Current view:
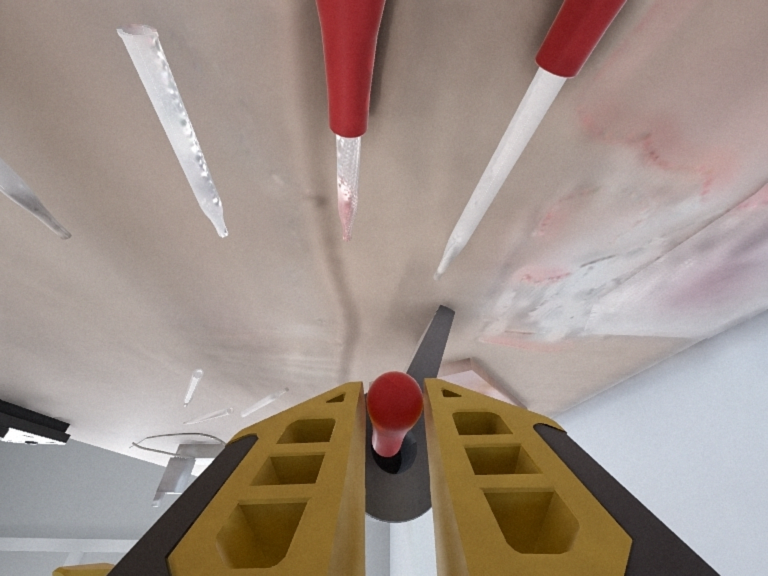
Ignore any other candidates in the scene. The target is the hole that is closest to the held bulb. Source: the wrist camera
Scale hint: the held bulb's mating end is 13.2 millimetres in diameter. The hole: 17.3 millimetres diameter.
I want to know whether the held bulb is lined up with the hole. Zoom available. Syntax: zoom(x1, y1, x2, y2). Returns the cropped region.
zoom(310, 370, 460, 520)
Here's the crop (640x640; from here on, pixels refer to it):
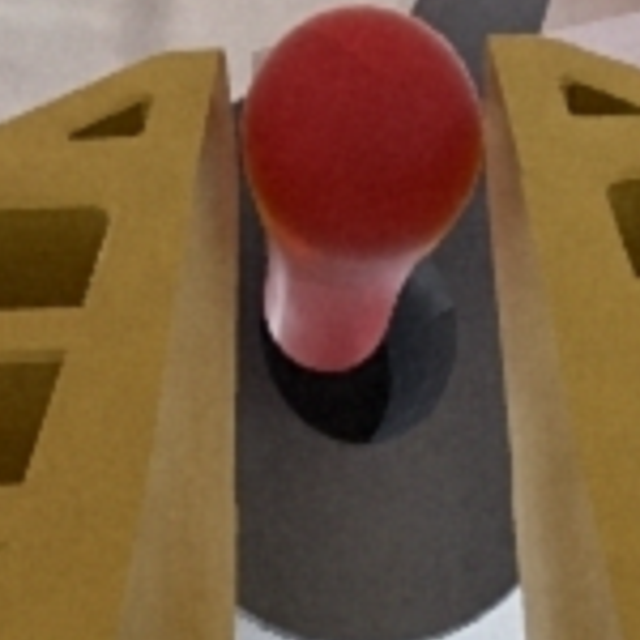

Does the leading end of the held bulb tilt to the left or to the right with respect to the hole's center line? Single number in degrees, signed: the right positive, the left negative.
7

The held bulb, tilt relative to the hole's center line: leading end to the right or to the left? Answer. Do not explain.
right

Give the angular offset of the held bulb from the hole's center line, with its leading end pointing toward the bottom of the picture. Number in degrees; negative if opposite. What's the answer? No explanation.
7

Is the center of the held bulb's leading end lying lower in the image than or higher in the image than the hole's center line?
higher

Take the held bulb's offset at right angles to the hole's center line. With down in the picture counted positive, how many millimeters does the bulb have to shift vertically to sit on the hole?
0.7 mm

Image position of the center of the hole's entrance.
(359, 325)

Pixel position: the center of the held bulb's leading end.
(327, 303)

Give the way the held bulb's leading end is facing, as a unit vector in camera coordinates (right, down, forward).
[-0.06, 0.71, 0.70]

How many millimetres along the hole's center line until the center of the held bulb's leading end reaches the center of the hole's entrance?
5.0 mm

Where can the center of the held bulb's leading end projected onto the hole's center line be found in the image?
(372, 314)

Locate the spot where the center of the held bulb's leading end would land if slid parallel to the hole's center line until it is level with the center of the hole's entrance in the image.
(315, 315)

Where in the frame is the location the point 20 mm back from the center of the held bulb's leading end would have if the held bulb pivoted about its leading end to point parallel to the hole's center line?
(381, 247)

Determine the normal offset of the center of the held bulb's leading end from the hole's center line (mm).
3.9
